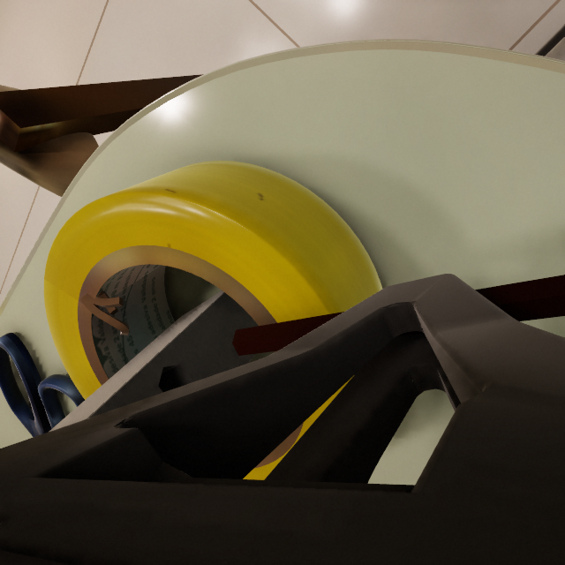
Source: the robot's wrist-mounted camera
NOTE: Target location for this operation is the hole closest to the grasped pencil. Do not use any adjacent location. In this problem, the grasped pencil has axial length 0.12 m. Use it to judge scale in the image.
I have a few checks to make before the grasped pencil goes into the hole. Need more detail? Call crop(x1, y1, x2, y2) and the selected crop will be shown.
crop(70, 220, 330, 480)
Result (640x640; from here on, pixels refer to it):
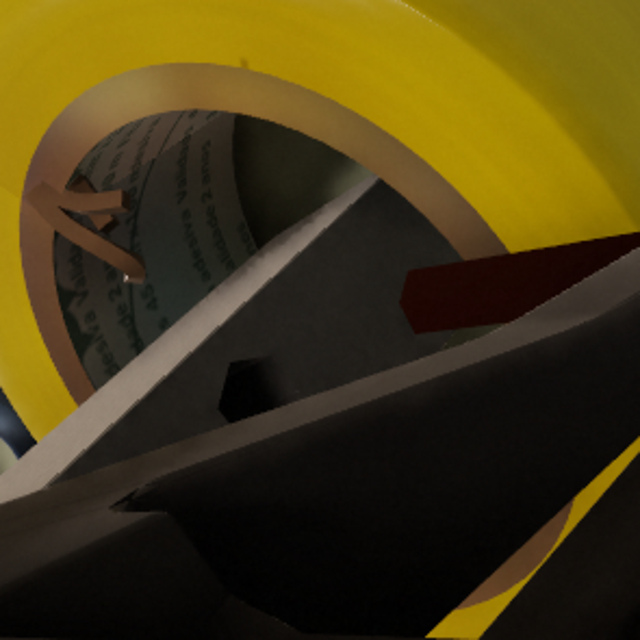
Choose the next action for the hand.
Tilt the grasped pencil's tail end 14° toward the top of the picture, pivoting on its leading end. Shift the grasped pencil 1.7 mm toward the bottom of the picture and 2.4 mm away from the viewer. Then slide it straight in.
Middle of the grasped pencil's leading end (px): [423, 300]
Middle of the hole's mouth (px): [260, 399]
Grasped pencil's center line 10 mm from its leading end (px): [498, 290]
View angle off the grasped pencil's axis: 49°
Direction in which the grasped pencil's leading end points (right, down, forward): [-0.80, 0.18, 0.57]
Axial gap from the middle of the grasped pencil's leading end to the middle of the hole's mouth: 33.5 mm
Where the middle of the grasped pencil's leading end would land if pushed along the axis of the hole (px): [239, 394]
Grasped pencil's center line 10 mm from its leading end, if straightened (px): [489, 266]
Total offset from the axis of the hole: 2.9 mm
